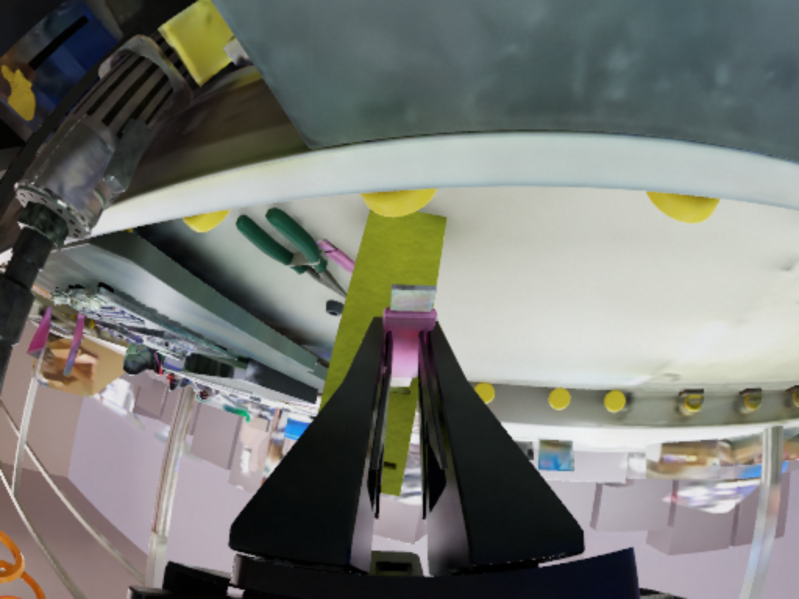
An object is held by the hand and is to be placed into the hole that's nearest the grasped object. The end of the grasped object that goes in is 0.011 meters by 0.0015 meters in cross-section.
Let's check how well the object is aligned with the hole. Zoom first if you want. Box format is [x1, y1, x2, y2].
[340, 320, 500, 480]
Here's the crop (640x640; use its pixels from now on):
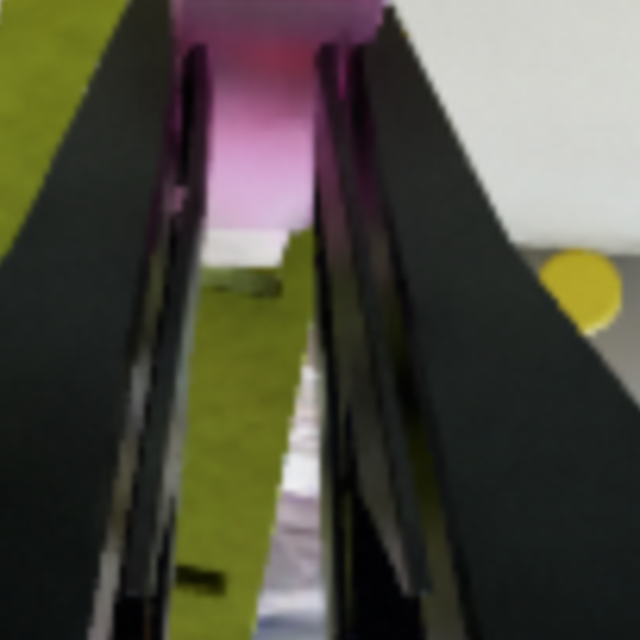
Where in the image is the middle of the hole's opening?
(233, 279)
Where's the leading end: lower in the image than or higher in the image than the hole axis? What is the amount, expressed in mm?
higher, 2.0 mm
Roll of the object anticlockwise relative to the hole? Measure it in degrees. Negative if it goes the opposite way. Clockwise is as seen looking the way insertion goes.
9
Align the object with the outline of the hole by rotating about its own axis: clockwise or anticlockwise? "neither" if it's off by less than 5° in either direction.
clockwise
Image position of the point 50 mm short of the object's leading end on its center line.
(254, 147)
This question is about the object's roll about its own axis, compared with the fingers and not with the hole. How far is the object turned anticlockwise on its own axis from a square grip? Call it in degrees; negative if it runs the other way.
1
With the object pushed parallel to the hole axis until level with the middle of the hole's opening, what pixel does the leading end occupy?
(234, 264)
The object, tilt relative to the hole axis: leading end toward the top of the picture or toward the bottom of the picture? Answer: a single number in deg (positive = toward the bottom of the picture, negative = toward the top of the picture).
3
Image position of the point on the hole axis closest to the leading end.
(235, 274)
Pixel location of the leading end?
(236, 259)
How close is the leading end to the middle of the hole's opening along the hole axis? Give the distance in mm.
Hard to tell when looking along the axis: about 0 to 9 mm. A side view would settle it.
